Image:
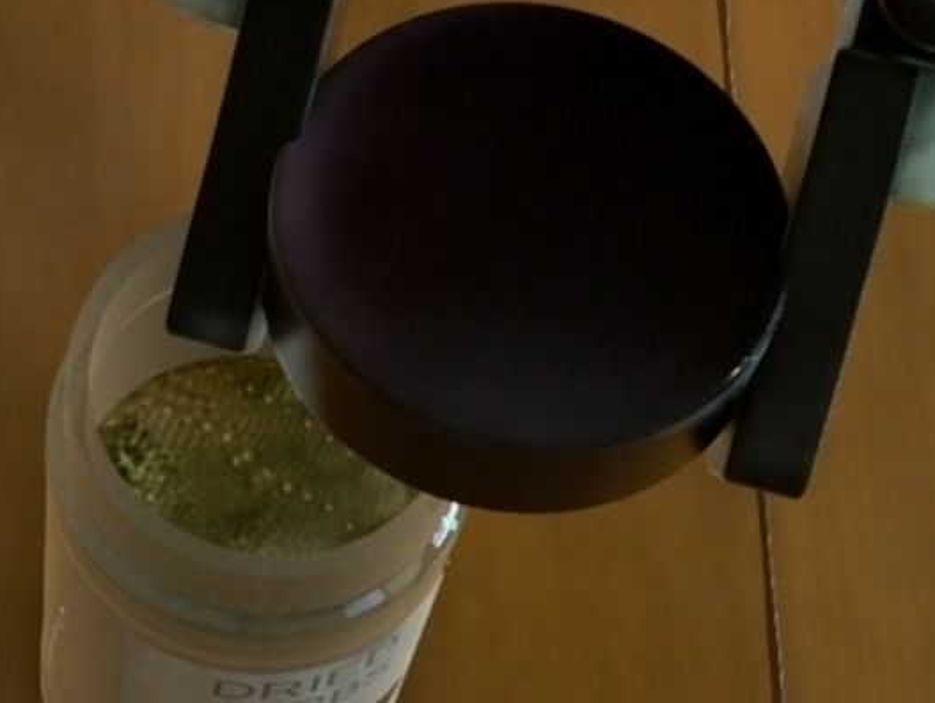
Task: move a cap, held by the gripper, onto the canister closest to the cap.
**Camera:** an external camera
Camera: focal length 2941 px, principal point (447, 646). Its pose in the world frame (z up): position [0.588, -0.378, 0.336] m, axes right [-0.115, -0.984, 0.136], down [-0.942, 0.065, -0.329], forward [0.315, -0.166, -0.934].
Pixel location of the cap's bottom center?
(513, 289)
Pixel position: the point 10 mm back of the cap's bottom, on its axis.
(531, 227)
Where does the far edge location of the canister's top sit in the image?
(326, 205)
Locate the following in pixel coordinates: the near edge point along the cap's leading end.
(457, 506)
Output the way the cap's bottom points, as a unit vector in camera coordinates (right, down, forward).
[-0.13, 0.42, 0.90]
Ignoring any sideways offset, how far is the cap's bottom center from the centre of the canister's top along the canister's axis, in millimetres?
22.0 mm
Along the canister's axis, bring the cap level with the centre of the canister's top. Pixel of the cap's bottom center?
(476, 393)
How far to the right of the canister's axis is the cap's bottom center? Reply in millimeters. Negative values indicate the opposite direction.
18.4
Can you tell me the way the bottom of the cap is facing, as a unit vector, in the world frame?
[-0.09, 0.00, -1.00]
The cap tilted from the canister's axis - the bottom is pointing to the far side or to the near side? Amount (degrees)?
5° to the near side
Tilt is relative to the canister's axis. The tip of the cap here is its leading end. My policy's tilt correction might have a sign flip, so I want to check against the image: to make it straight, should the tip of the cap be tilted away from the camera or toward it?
The tip should be tilted away from the camera.
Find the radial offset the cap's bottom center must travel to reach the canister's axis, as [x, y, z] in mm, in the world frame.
[2.1, 18.9, 0.0]
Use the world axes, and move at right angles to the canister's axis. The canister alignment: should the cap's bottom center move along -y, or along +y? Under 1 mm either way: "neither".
+y
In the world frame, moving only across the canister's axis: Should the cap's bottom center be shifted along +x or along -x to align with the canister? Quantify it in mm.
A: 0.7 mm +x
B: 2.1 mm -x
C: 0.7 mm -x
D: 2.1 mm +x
D
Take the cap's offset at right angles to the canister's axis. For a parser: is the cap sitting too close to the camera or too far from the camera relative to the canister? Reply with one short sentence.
It is too far from the camera.
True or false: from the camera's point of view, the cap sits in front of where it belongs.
False
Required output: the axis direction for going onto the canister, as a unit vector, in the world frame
[0.00, 0.00, -1.00]
